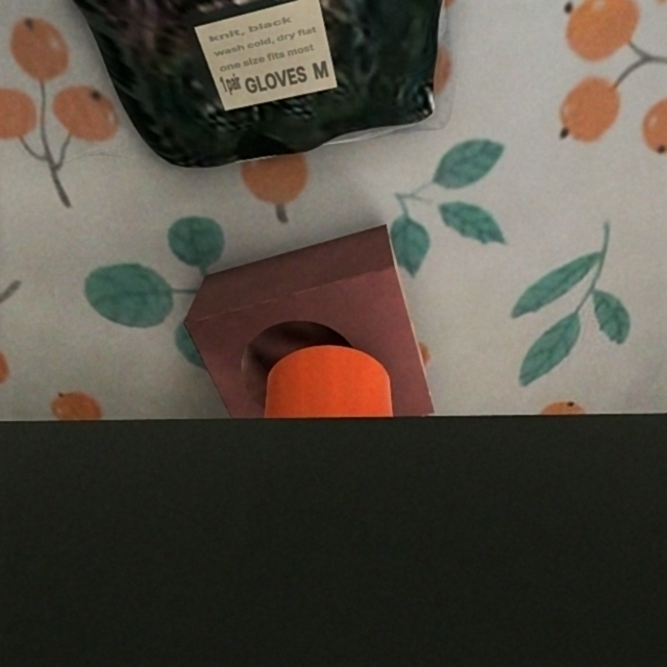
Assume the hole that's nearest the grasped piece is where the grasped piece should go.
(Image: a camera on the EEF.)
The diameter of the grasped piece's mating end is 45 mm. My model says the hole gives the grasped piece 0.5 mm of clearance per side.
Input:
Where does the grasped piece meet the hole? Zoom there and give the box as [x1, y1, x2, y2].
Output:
[120, 190, 440, 510]
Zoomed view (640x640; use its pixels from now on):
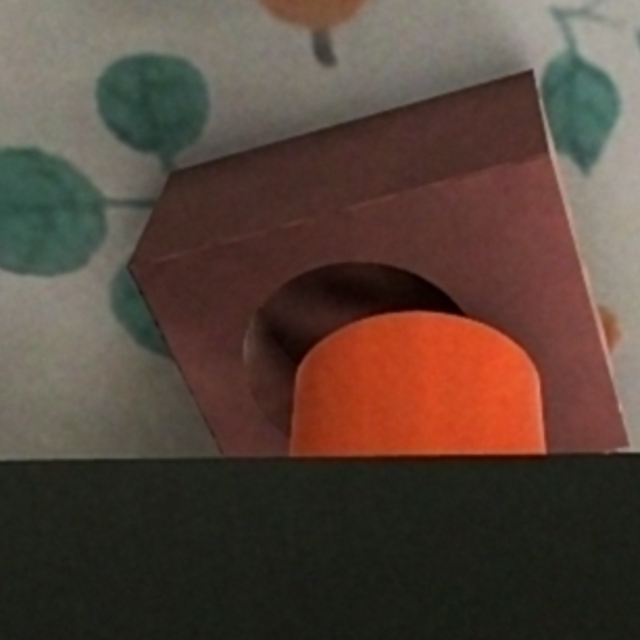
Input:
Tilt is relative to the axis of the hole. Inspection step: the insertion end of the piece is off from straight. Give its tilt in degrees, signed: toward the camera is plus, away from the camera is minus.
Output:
18°
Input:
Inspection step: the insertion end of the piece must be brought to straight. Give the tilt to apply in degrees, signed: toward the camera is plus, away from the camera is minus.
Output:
-18°
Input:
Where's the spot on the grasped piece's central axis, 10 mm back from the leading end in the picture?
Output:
(418, 434)
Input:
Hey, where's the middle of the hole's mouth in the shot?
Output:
(363, 367)
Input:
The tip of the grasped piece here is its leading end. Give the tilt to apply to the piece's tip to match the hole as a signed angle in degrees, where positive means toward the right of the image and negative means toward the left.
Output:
+2°
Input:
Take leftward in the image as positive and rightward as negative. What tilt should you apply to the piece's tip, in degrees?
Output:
-2°
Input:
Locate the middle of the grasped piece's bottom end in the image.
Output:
(418, 387)
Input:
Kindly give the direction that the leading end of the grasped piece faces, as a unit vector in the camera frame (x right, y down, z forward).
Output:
[0.00, -0.76, 0.65]
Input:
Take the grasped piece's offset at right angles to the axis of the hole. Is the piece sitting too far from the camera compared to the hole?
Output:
No
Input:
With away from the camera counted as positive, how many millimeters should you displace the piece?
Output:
2.8 mm
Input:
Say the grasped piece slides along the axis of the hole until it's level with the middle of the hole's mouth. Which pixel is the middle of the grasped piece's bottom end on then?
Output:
(418, 358)
